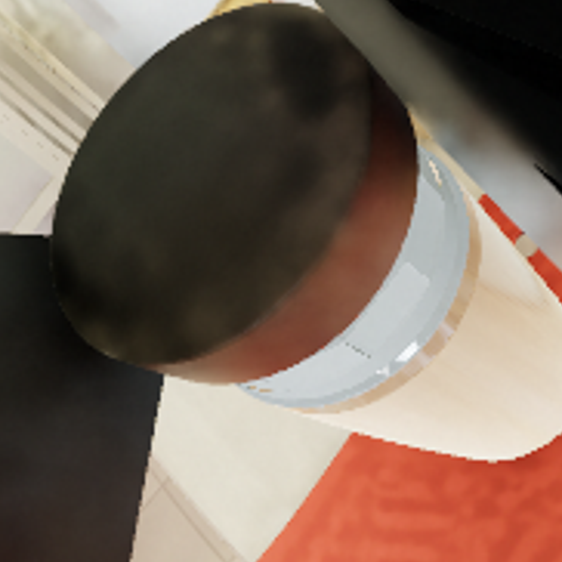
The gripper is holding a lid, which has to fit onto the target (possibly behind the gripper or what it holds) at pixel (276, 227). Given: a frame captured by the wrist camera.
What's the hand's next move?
Tilt the lid's tail end 3.1° toward the top of the picture and 8.2° to the far side, pivoting on its leading end. Then slide it straight on.
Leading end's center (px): [241, 201]
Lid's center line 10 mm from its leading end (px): [193, 168]
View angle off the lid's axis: 46.1°
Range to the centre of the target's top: 8.2 cm
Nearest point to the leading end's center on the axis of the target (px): [243, 202]
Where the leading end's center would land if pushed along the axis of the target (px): [274, 227]
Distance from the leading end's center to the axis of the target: 0.4 mm
